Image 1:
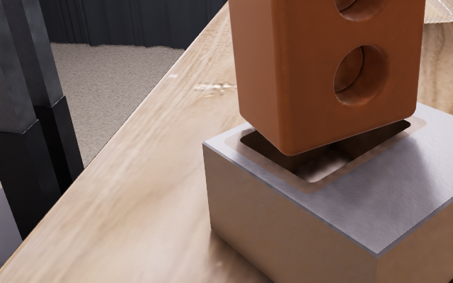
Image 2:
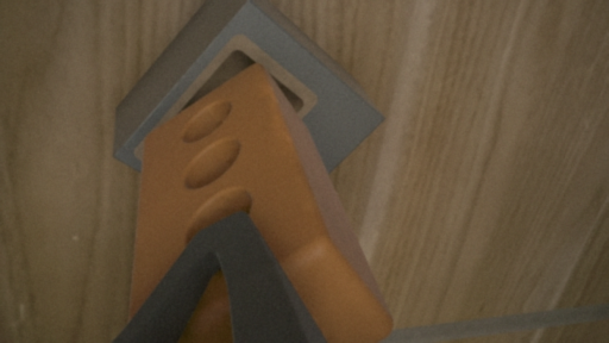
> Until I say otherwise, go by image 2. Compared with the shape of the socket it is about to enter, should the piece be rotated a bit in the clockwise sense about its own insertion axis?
No
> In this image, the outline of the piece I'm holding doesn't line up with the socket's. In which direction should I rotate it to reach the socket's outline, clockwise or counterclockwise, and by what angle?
Counterclockwise, 15°.
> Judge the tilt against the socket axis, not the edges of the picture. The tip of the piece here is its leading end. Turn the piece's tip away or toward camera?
toward
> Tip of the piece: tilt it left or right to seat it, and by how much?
Left by 2°
